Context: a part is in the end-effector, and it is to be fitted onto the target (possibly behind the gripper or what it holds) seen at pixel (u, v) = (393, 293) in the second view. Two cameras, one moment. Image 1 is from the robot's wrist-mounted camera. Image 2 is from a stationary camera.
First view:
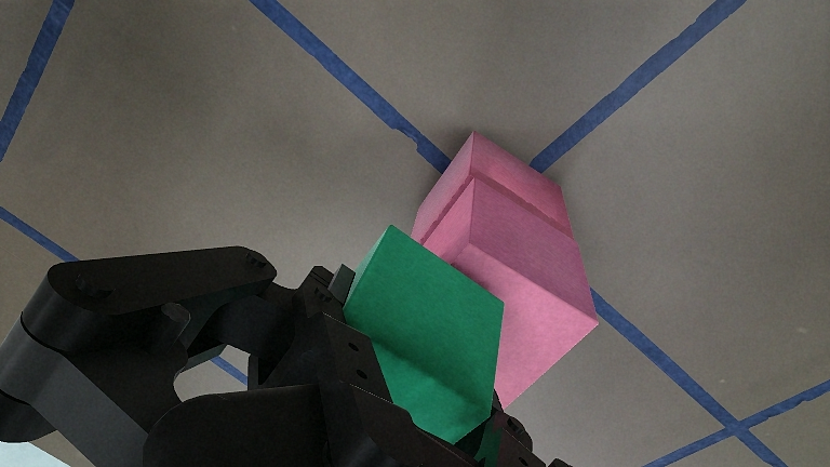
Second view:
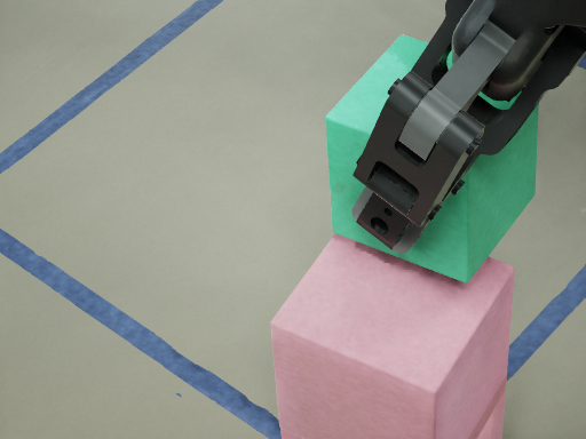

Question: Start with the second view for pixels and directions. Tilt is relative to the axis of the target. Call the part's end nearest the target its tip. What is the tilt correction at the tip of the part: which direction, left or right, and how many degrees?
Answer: Left, 1.5°

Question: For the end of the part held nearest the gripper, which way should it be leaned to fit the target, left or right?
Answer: right

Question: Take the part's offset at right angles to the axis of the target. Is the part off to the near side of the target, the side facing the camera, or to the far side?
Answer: far

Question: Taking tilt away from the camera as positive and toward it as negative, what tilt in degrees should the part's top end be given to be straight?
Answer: -5.0°

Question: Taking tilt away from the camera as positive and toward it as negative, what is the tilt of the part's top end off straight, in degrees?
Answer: +5.0°

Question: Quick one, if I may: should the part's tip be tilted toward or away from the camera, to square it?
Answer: Away

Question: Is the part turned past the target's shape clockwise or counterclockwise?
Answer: clockwise

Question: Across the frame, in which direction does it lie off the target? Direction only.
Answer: right

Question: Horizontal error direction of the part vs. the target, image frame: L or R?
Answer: R
